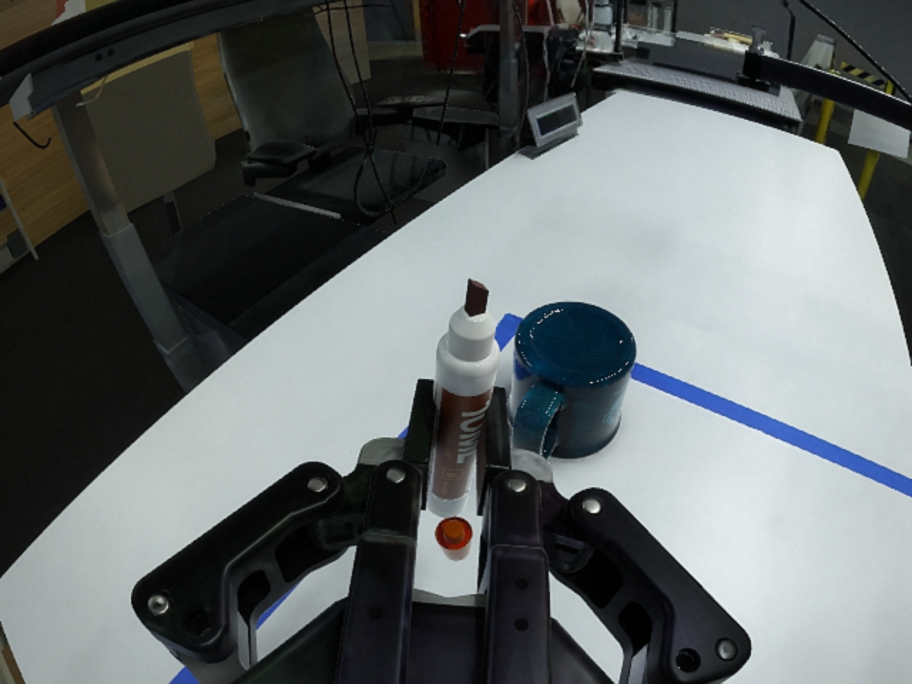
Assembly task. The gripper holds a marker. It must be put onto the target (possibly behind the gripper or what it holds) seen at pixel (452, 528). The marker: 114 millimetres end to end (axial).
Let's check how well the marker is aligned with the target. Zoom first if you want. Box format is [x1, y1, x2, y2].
[370, 430, 520, 580]
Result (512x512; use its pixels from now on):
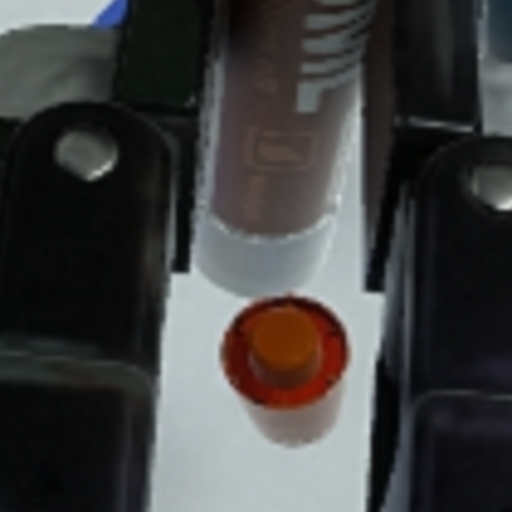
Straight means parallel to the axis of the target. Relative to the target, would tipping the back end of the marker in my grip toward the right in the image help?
No
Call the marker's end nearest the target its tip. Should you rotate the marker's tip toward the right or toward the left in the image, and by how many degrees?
Toward the right, 8°
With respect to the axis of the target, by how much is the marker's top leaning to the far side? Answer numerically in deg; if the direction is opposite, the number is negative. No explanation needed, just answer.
-3
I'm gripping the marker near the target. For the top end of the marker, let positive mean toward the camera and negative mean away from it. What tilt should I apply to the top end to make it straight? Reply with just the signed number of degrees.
-3
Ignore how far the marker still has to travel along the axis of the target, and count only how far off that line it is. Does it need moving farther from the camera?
Yes.
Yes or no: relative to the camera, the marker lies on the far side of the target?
No
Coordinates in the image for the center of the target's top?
(282, 336)
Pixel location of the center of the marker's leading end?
(257, 235)
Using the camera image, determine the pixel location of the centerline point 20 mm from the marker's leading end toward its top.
(270, 158)
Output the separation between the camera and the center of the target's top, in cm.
23.3 cm
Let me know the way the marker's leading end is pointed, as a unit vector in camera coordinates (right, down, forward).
[-0.09, 0.71, 0.70]
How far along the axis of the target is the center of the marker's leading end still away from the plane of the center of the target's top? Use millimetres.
36 mm
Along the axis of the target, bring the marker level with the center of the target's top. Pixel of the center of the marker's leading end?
(279, 349)
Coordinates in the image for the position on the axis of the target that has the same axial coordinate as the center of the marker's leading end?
(261, 220)
